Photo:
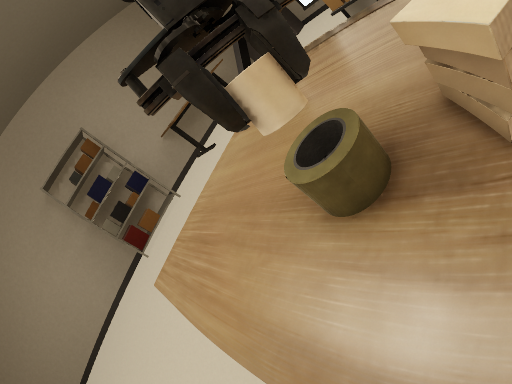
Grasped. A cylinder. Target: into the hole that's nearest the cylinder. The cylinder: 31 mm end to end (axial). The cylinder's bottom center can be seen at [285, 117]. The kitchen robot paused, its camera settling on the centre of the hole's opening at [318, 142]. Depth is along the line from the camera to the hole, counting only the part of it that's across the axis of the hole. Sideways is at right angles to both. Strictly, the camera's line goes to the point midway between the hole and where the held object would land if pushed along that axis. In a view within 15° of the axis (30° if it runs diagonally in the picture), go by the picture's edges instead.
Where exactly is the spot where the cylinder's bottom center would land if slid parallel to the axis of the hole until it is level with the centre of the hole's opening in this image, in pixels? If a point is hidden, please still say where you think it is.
[314, 145]

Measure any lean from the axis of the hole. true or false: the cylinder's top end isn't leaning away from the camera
false

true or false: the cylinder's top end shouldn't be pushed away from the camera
true

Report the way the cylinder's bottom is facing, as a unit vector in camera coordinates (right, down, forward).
[0.64, 0.69, 0.33]

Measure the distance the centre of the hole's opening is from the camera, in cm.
14.2 cm

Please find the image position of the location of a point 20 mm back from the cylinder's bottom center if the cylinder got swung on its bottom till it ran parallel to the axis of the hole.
[256, 91]

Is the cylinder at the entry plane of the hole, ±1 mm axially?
No

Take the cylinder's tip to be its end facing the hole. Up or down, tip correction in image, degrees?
Up 8°

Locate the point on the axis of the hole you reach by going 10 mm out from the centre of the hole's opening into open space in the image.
[306, 130]

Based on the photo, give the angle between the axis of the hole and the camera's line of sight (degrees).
61°

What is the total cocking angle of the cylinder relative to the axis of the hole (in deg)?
12°
